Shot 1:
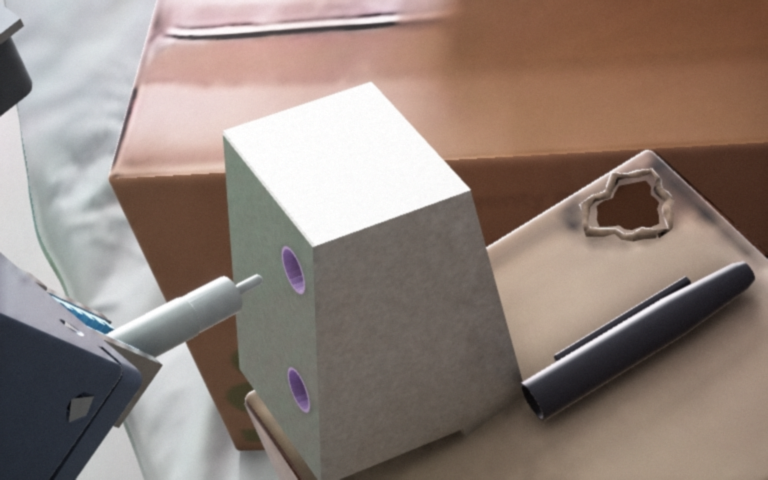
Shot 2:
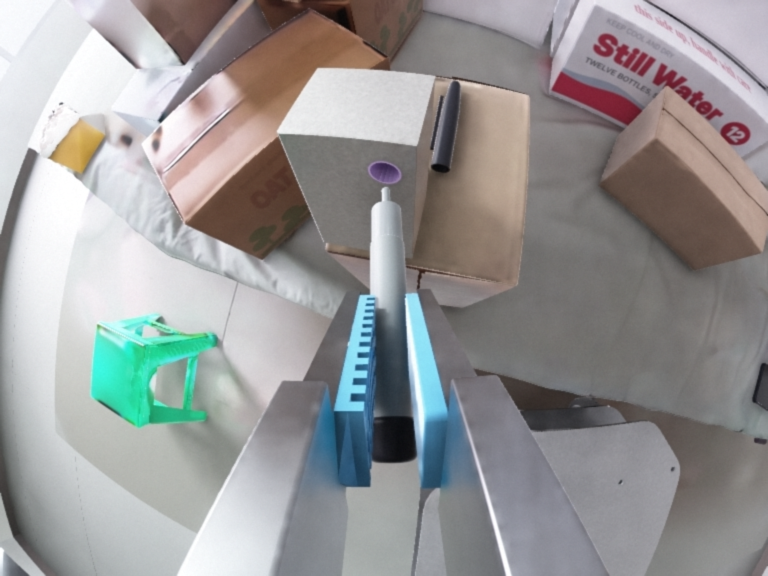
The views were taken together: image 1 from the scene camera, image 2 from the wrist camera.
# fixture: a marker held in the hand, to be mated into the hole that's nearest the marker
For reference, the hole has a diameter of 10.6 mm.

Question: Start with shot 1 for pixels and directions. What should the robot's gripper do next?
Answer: Swing the marker's back end 7° up in the image and 14° away from the camera, pivoting on its leading end. Shift the marker 1 mm down in the image and 5 mm away from the camera. Then slide it straight in.
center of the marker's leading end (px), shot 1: (261, 278)
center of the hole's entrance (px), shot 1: (293, 270)
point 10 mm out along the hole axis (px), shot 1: (254, 284)
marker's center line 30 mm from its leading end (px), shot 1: (159, 331)
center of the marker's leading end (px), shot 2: (385, 188)
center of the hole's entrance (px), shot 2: (384, 172)
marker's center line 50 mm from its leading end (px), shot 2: (390, 338)
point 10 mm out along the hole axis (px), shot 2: (377, 194)
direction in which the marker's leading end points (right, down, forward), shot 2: [-0.02, -0.90, 0.44]
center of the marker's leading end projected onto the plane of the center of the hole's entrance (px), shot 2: (392, 166)
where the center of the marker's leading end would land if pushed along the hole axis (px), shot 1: (298, 264)
